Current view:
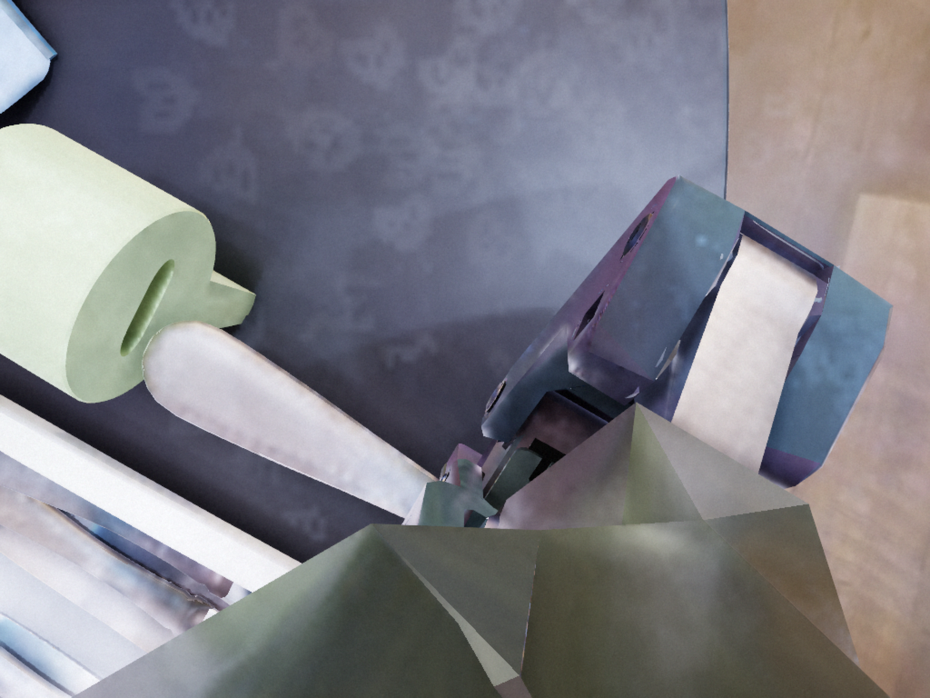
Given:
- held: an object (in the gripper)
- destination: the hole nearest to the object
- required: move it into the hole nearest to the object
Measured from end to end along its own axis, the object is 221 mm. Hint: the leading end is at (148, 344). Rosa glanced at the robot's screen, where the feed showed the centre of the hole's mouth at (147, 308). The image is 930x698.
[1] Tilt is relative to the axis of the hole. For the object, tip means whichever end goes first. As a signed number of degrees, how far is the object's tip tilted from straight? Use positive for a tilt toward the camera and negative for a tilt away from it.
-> +8.6°

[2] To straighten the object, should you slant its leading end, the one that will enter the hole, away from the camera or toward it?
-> away

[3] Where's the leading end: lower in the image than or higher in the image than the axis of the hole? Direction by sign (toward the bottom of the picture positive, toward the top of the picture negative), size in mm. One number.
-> 6

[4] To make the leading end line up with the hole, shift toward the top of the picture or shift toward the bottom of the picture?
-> Up

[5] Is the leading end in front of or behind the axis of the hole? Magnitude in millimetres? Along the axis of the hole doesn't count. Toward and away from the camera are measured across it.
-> Behind, 5 mm

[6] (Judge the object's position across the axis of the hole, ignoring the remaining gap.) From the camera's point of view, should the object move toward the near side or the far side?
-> Toward the near side.

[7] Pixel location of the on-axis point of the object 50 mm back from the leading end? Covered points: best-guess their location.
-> (352, 459)

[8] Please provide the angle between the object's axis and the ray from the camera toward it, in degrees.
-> 73.6 degrees

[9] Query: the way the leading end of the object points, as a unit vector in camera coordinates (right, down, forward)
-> [-0.87, -0.50, -0.04]

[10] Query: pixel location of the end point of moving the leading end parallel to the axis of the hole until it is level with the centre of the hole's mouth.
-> (139, 339)

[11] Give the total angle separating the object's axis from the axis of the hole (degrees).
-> 8.6 degrees
